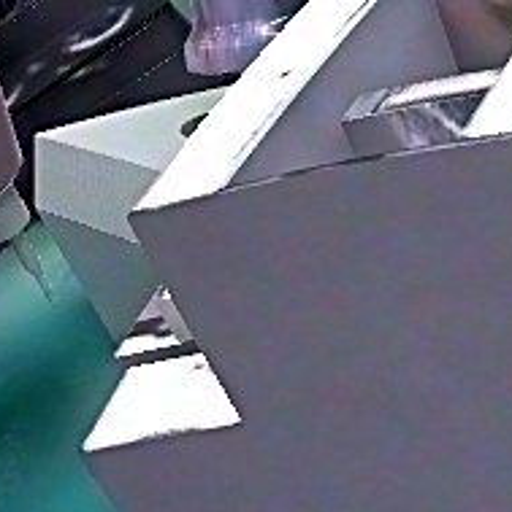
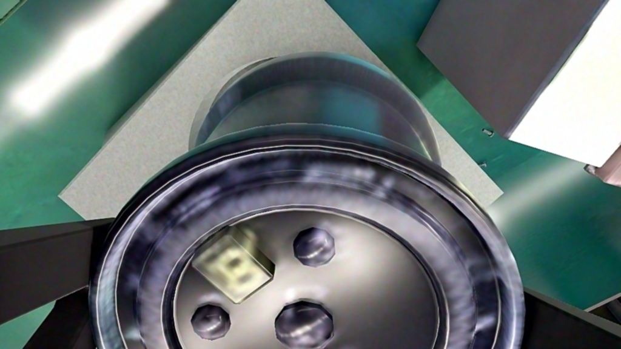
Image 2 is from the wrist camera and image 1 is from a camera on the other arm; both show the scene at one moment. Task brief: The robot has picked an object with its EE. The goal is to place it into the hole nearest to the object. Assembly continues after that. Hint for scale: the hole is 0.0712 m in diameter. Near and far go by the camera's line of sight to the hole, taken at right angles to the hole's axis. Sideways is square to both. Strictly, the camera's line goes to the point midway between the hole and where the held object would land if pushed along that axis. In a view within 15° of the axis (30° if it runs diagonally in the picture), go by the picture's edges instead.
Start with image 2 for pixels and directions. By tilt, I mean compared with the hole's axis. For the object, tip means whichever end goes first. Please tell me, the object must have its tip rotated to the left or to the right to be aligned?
To the left.
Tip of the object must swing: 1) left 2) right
1
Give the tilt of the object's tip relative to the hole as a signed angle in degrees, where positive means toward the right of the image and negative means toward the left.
+2.1°
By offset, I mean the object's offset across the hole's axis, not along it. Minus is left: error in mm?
11.4 mm
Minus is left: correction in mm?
-11.4 mm
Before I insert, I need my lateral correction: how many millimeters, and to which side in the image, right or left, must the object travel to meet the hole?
11.4 mm, left
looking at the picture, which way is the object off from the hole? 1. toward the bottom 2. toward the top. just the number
2
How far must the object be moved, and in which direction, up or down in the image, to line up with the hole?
2.7 mm down
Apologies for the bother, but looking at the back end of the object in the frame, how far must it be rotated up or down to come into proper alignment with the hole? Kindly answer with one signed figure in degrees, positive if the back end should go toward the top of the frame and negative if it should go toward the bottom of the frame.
+9.8°
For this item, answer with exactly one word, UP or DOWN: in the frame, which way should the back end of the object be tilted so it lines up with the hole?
UP
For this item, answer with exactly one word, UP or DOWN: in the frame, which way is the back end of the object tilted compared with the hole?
DOWN
